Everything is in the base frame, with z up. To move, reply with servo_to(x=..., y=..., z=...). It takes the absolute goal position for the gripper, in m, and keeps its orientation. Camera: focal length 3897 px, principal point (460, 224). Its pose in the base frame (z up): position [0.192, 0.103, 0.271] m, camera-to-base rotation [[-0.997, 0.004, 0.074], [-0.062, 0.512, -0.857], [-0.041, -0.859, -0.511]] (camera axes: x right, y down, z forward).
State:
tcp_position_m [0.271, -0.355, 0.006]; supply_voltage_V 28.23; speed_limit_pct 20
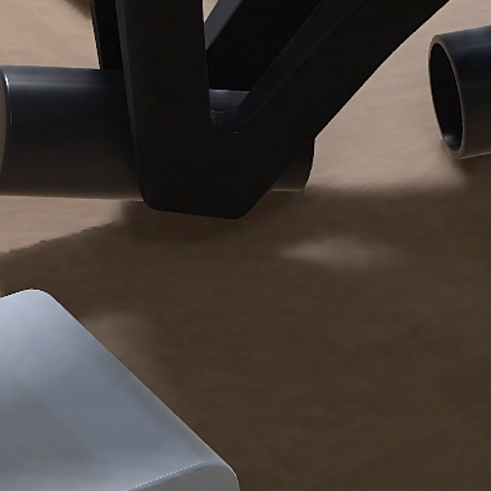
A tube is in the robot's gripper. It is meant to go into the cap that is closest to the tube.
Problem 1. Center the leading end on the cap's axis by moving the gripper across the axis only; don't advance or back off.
servo_to(x=0.272, y=-0.357, z=0.008)
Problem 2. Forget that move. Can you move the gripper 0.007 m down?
servo_to(x=0.271, y=-0.355, z=-0.001)
